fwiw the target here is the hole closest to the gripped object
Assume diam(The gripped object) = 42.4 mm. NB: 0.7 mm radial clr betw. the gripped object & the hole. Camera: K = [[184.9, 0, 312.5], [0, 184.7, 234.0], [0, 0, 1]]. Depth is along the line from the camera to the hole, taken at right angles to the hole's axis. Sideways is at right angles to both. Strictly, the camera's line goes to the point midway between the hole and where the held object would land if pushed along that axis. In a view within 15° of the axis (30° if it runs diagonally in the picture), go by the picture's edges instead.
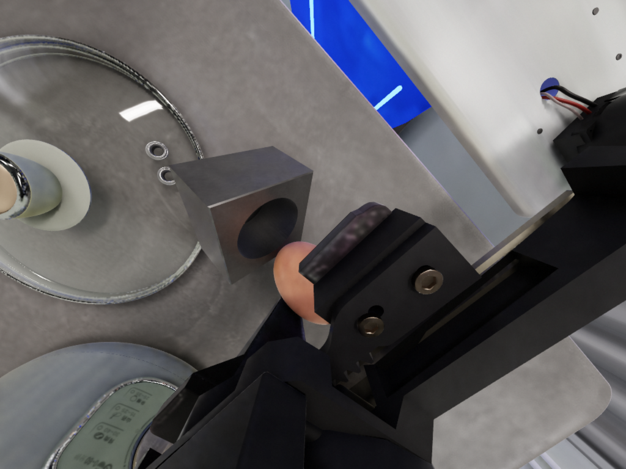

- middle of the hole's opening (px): (271, 230)
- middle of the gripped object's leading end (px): (285, 248)
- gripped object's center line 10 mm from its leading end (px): (292, 258)
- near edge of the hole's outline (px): (252, 212)
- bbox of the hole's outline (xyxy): [237, 198, 297, 258]
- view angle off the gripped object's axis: 66 degrees
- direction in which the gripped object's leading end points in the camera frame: [-0.62, -0.69, 0.37]
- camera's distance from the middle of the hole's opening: 11.5 cm

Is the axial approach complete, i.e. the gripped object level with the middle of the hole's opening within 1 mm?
yes
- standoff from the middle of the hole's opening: 1.0 mm
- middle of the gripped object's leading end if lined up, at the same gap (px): (272, 231)
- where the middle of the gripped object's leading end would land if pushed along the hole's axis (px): (284, 247)
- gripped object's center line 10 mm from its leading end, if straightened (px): (294, 256)

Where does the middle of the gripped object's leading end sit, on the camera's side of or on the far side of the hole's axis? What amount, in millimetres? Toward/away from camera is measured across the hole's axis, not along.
27.8 mm to the far side

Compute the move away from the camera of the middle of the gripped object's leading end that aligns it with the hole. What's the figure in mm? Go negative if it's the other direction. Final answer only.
-27.8

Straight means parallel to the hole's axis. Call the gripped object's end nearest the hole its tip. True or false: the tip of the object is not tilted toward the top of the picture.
False
